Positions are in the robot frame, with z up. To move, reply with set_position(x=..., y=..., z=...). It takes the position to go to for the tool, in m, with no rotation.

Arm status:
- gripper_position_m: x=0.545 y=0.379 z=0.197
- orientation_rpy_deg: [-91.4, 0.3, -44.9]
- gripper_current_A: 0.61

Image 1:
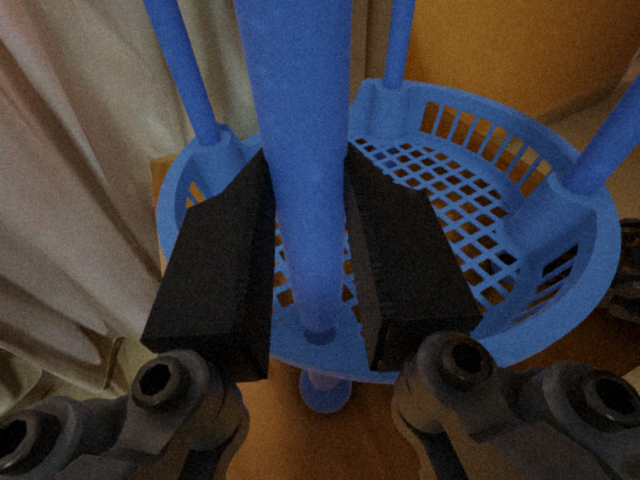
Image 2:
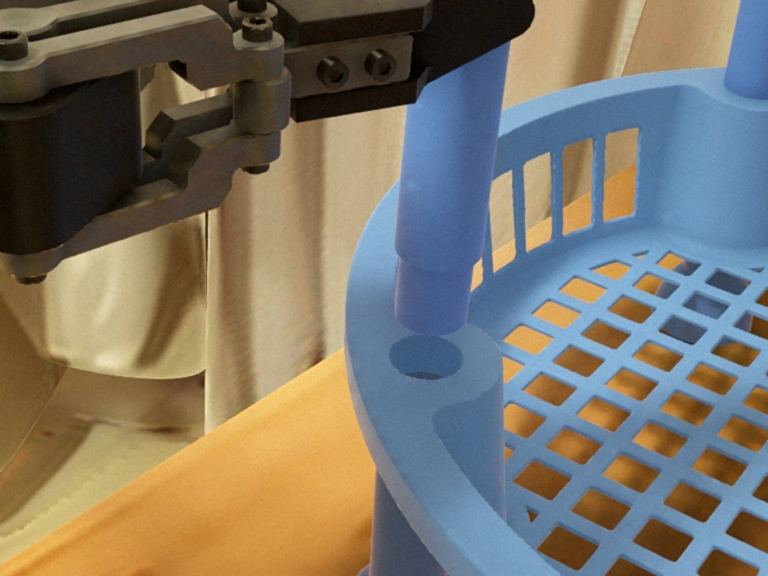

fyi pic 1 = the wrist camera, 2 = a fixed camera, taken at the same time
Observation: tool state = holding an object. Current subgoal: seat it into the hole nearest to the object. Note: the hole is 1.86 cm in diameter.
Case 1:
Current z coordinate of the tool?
0.197
